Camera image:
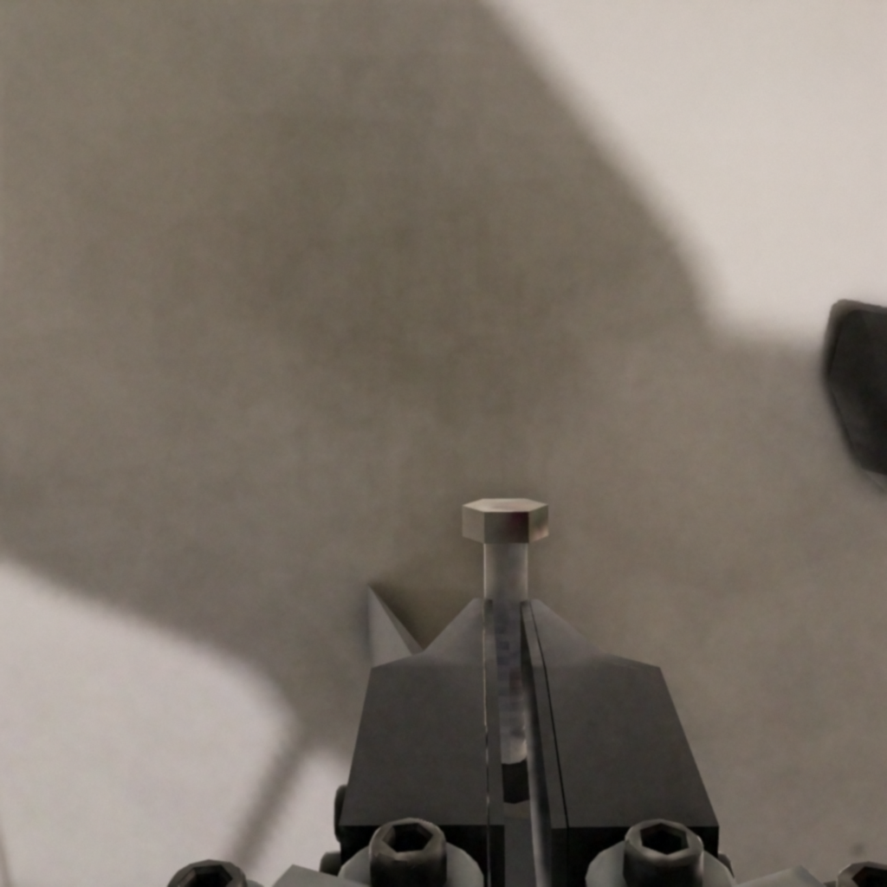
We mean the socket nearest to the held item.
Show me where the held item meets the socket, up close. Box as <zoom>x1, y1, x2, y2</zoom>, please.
<zoom>340, 500, 690, 850</zoom>
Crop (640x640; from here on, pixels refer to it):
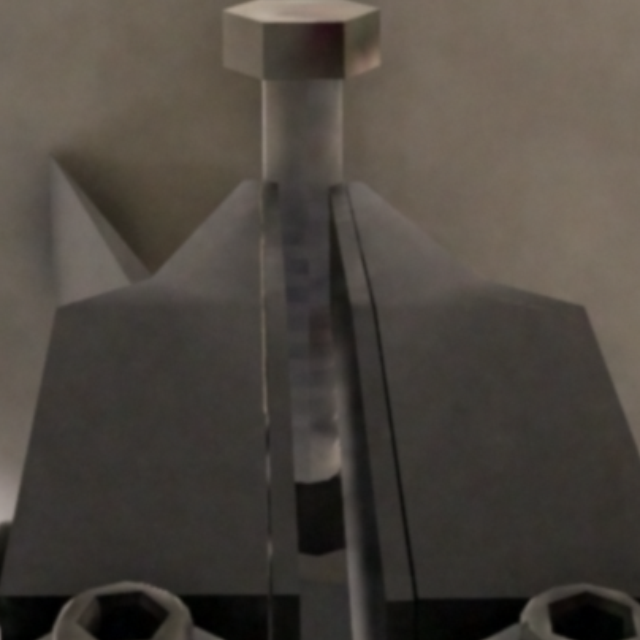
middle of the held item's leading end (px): (304, 468)
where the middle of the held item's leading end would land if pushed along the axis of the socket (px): (304, 513)
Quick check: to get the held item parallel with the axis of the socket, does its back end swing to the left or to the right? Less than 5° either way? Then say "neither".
neither
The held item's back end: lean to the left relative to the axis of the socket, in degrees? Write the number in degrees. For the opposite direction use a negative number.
+1.2
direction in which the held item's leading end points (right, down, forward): [0.01, 0.99, 0.11]
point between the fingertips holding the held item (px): (301, 206)
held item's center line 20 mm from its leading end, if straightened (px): (308, 228)
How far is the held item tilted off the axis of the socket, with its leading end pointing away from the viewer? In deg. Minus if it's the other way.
-15.3
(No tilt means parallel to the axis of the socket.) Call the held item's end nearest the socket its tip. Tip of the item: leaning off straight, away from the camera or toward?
Toward
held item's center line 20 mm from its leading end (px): (302, 197)
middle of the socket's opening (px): (308, 511)
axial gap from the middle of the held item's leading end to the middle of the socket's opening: 4.0 mm
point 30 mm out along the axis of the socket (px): (313, 149)
